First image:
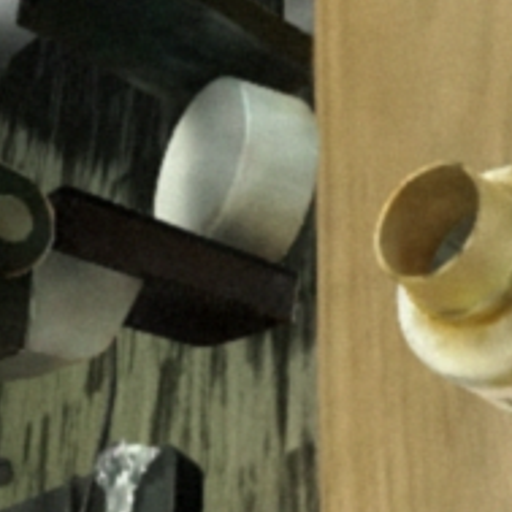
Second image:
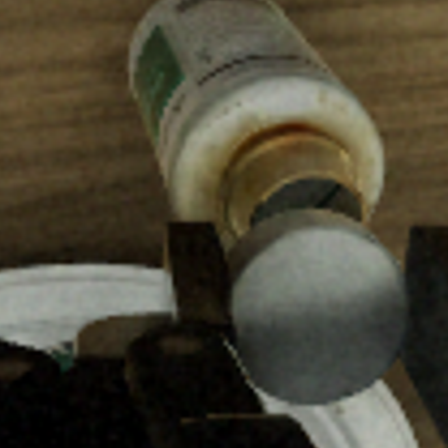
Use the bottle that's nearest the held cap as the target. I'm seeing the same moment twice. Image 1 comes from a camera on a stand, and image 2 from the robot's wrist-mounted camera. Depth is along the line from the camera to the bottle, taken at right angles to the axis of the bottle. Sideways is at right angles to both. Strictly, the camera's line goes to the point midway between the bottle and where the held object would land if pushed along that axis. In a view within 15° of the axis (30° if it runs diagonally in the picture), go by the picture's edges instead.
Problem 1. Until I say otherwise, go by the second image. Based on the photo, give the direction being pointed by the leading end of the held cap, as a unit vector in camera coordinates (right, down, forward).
[-0.03, -0.15, 0.99]
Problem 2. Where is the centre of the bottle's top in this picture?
(308,228)
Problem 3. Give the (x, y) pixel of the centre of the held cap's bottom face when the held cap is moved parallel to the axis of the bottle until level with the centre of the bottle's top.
(258,206)
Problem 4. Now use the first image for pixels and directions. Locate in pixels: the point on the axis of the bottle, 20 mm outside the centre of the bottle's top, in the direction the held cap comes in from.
(350,164)
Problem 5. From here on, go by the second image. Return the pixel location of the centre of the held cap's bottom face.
(304,298)
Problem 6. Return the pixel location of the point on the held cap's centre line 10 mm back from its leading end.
(318,317)
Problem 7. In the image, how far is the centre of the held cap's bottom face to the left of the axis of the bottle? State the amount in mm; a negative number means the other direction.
5.8
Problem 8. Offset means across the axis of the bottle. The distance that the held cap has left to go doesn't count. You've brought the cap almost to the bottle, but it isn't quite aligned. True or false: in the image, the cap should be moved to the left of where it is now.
False
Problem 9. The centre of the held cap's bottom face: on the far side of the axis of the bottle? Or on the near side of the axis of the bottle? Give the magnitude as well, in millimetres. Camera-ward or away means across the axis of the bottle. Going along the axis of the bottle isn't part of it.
8.8 mm to the near side
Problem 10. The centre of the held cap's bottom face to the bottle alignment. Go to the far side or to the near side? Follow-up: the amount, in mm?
8.8 mm to the far side
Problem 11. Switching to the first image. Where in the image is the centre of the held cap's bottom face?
(267,192)
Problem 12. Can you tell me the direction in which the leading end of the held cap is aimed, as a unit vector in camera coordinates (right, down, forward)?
[0.82, 0.21, 0.53]
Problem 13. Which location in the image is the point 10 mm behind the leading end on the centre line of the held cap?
(205,171)
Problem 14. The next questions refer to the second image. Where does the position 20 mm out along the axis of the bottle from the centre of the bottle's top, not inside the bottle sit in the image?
(340,284)
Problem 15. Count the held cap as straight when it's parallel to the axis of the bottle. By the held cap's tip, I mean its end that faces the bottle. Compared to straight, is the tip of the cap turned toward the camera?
No
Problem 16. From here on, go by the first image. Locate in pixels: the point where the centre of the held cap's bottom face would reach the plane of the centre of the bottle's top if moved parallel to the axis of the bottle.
(398,277)
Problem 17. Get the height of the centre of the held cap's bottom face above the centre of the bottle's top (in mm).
31.7
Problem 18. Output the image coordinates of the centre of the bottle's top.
(426,220)
